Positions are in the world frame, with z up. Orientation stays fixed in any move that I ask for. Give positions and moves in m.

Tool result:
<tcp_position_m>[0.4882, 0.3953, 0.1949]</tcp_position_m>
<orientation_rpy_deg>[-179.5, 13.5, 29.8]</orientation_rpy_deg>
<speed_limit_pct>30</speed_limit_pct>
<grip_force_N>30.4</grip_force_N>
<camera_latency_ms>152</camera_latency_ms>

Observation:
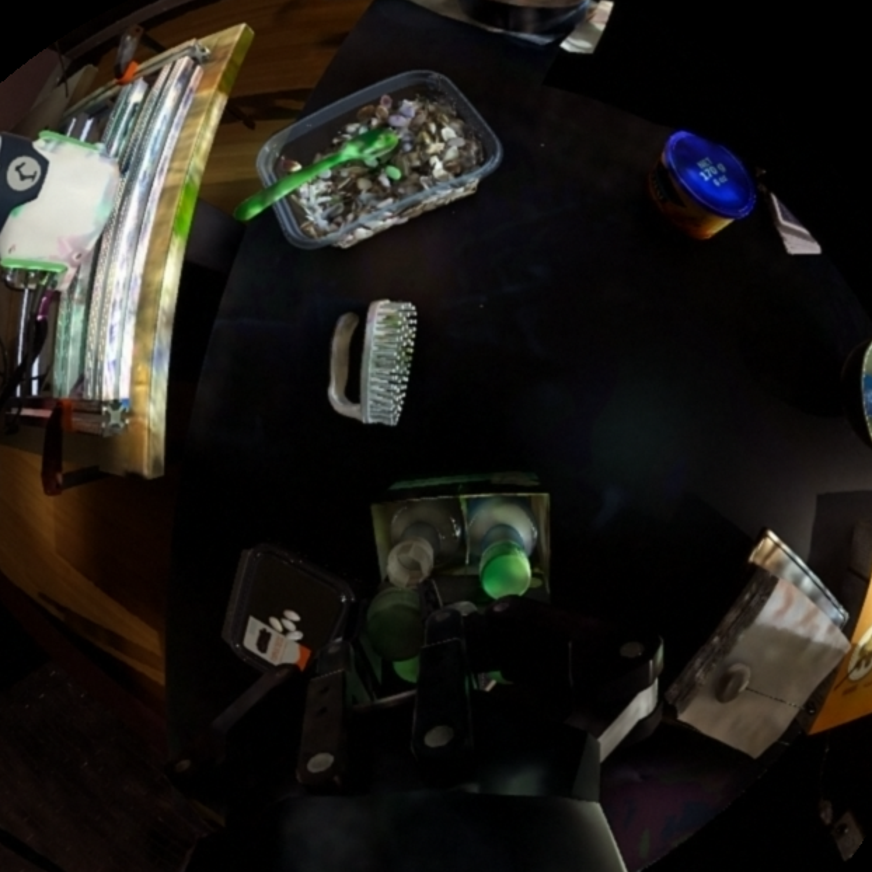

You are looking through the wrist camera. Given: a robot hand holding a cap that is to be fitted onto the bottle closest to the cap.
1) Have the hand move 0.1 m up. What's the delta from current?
[0.0000, 0.0000, 0.1000]
